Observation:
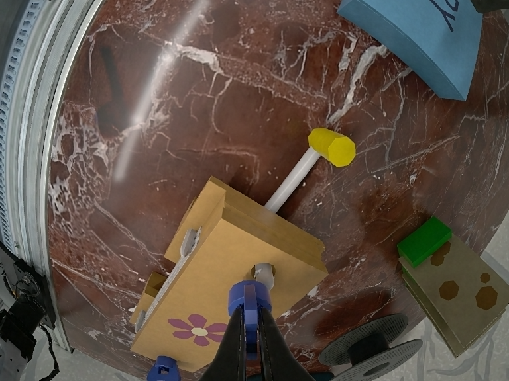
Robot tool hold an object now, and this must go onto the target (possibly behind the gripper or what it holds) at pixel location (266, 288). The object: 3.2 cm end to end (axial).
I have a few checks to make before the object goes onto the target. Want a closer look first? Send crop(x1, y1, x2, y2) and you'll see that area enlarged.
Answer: crop(190, 260, 290, 360)
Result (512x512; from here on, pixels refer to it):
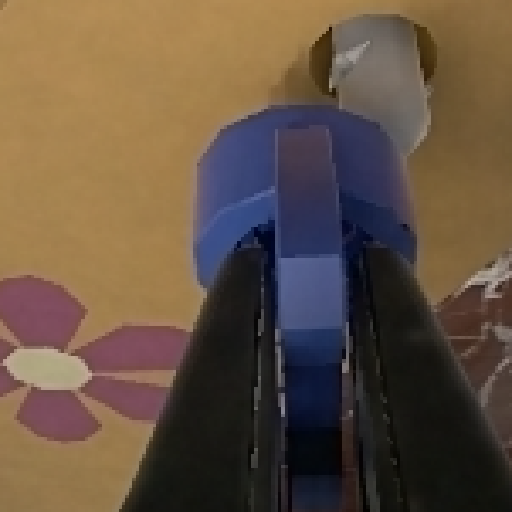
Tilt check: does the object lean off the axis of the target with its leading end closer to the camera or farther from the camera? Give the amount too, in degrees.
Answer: Farther, 5°
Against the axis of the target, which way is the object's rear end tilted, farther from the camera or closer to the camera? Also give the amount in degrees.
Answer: Closer, 5°
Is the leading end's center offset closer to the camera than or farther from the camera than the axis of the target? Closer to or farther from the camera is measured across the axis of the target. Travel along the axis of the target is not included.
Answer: Farther
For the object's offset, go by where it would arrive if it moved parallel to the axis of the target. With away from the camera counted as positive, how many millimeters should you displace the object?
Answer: -2.3 mm
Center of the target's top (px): (388, 147)
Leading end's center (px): (301, 176)
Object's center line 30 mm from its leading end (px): (313, 414)
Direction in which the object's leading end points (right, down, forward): [-0.05, -0.30, 0.95]
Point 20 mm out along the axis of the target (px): (409, 306)
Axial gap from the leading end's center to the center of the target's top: 1.1 mm
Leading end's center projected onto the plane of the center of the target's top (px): (301, 169)
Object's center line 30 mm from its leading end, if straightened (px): (315, 430)
